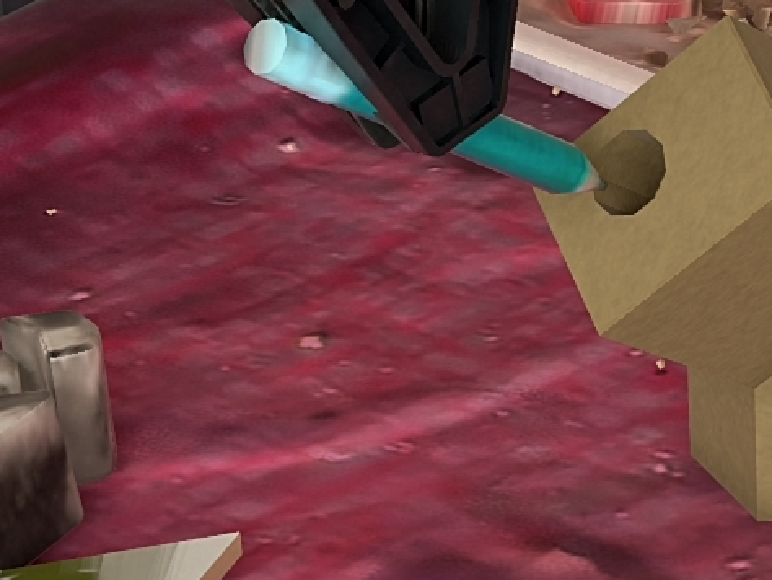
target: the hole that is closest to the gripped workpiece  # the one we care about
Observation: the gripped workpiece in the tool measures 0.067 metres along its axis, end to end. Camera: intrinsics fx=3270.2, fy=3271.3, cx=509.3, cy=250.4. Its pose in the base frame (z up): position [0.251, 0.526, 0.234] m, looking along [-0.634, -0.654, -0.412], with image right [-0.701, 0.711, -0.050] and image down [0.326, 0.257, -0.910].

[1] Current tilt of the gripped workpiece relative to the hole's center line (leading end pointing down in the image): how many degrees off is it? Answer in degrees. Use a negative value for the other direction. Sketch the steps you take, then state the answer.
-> Leading end at (604, 186)
50 mm back along its center line: (359, 85)
If it were straight, that would be at (363, 89)
The difference has a component of 2.0 px up in the image
At about 8.11 px/mm, that's 2.0 / 8.11 = 0.2 mm
Its rear end leans asin(0.2 / 50) = 0° that way
=> 0
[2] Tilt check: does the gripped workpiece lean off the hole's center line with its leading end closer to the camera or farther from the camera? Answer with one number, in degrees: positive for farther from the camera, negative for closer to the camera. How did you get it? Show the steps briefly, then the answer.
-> If it were straight, the gripped workpiece would be seen about 40° from end-on
It's seen about 41° from end-on
Its rear end leans 41 - 40 = 1° farther from the camera, so its leading end points closer to the camera
=> -1
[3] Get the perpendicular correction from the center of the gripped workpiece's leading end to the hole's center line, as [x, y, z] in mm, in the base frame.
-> [-1.6, 2.4, 2.4]
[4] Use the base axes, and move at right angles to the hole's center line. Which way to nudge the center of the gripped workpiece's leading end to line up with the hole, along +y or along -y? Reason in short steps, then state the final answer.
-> Move down in the image ≈ -3.0 mm, along [0.55, -0.05, -0.84]
Move farther from the camera ≈ -2.3 mm, along [-0.03, -1.00, 0.04]
y: -3.0 × -0.05 + -2.3 × -1.0 = 2.4 mm
=> +y
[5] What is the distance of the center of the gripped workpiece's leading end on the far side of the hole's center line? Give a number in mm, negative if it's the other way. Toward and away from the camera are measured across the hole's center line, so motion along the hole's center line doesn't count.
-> 2.3
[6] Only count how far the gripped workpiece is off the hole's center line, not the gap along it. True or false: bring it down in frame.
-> False
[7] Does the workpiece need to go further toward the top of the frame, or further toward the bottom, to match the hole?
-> Further toward the top
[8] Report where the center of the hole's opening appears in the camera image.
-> (628, 172)
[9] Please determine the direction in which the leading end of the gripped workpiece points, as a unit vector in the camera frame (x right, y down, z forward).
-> [0.63, 0.24, 0.74]
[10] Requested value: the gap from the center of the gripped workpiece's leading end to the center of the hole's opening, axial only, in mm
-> 0.8 mm
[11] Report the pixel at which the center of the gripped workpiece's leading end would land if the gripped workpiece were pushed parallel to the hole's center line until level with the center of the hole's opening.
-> (607, 188)
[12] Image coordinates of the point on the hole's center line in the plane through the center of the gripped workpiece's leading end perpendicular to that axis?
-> (625, 171)
